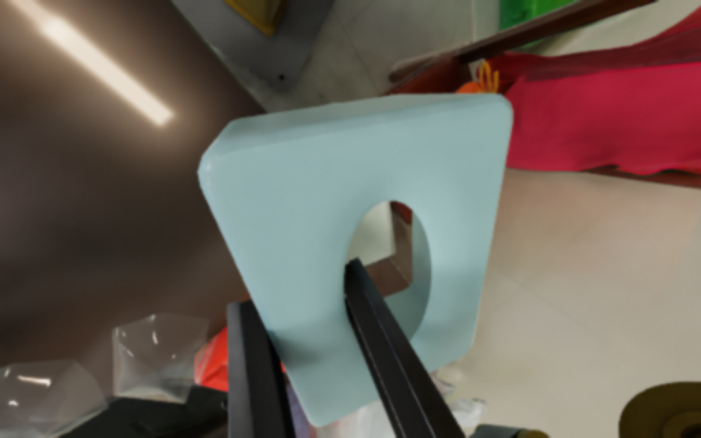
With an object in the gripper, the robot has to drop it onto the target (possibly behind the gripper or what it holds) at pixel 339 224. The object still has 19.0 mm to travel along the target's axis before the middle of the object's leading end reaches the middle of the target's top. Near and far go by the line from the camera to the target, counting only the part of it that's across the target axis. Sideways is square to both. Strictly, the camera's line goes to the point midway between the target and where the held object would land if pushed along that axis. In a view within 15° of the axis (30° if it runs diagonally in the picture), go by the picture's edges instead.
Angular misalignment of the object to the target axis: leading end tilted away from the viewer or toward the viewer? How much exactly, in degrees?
1° away

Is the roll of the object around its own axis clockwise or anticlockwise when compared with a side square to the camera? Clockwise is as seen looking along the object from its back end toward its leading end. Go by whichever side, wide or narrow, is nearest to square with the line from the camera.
clockwise

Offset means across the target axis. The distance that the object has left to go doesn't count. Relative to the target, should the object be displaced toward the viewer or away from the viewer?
Away from the viewer

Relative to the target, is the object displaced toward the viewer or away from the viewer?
Toward the viewer

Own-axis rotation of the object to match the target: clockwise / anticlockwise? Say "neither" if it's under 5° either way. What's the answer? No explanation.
neither

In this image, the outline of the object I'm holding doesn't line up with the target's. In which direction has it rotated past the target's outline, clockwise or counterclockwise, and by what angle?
Clockwise, 4°.
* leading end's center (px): (345, 230)
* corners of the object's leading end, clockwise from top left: (214, 122), (413, 91), (414, 287), (295, 334)
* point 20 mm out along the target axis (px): (347, 236)
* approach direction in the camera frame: [-0.34, -0.40, 0.85]
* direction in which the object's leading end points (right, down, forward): [-0.34, -0.39, 0.86]
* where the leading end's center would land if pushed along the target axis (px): (338, 219)
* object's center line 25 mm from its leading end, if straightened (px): (359, 248)
